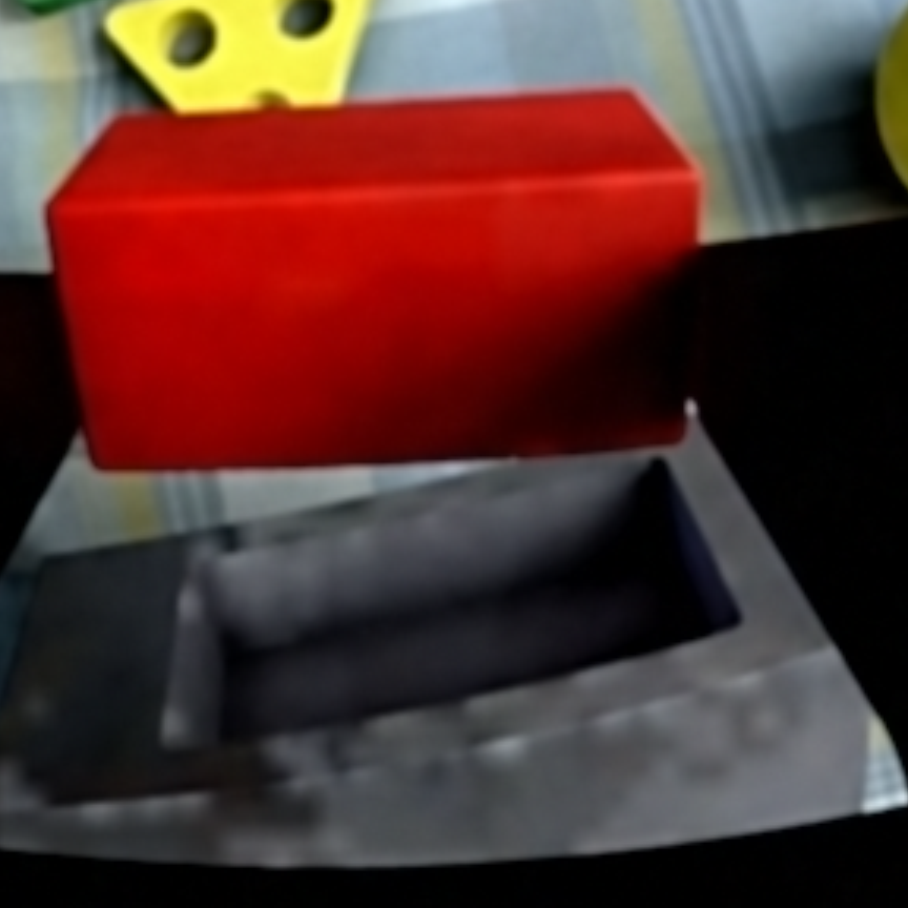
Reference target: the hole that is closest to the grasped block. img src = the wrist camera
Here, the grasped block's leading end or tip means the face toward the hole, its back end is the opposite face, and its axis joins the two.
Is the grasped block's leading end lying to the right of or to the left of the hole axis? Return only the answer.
right

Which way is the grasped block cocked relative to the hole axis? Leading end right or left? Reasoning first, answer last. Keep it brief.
Leading end at (386, 396)
20 mm back along its center line: (375, 225)
If it were straight, that would be at (340, 231)
The difference has a component of 35.7 px right
At about 9.96 px/mm, that's 35.7 / 9.96 = 3.6 mm
Its back end leans asin(3.6 / 20) = 10° that way, so its leading end points left
Final answer: left

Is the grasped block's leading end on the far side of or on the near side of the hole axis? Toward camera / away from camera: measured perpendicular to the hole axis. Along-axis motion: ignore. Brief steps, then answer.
Leading end at (386, 396), hole at (435, 600)
Gap along the axis ≈ 26.8 mm
Pushed straight in, it lands at (437, 577)
Its miss has a component of 21.5 px to the far side
Scale that way ≈ 5.44 px/mm
Offset = 21.5 / 5.44 = 4.0 mm
Final answer: far side

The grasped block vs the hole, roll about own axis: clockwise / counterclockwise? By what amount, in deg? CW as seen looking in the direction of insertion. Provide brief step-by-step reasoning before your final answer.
Across its leading end, its midline runs from (117, 404) to (656, 378)
Matched to the hole, that would run from (115, 411) to (653, 371)
So it's rolled about 3° clockwise
Final answer: clockwise, 3 degrees
